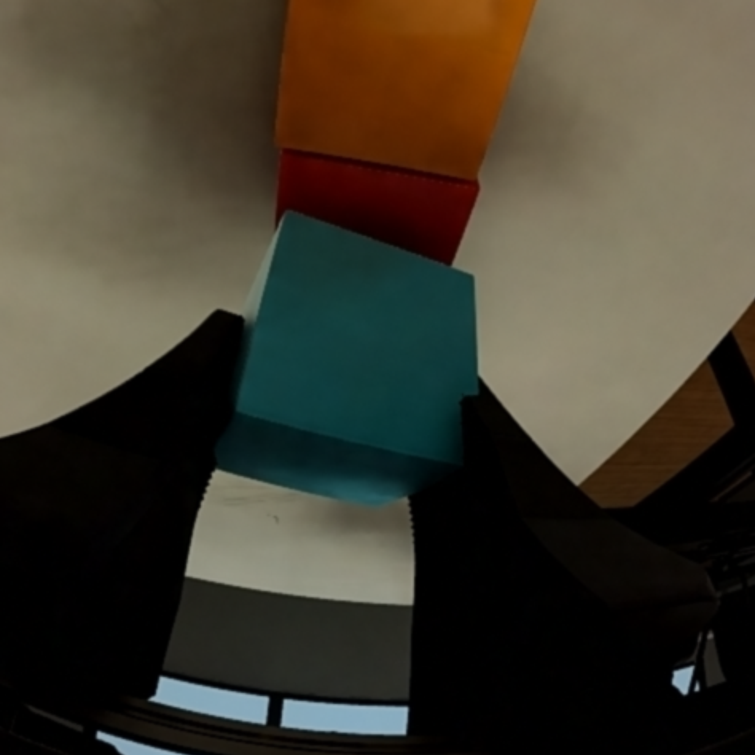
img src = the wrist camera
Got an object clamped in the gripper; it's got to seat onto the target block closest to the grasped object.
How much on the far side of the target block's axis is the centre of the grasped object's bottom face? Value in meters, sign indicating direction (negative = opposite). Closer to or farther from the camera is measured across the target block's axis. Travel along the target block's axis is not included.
0.0089
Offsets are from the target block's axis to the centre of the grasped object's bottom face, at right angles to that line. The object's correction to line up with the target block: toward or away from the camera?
Toward
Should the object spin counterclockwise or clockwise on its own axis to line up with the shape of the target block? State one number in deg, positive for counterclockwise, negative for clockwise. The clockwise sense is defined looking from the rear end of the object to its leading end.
14.0
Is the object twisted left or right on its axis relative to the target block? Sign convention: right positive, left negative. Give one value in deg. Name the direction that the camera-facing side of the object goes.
14.0
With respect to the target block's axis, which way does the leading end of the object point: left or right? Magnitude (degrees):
right, 1.9°
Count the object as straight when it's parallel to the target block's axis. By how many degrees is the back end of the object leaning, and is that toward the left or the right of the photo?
1.9°, toward the left.
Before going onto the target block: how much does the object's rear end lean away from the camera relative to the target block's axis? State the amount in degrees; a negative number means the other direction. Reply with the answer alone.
9.5
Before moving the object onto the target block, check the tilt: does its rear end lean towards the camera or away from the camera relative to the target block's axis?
away
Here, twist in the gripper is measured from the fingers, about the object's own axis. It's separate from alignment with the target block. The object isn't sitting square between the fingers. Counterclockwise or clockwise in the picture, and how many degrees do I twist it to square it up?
Counterclockwise, 9.5°
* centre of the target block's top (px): [365, 248]
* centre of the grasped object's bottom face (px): [347, 295]
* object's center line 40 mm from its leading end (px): [322, 473]
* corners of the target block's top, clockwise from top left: [278, 152], [482, 187], [431, 323], [269, 298]
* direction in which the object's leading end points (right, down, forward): [0.11, -0.78, 0.62]
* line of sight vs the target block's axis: 39.8°
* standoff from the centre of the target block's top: 0.0058 m
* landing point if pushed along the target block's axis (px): [349, 277]
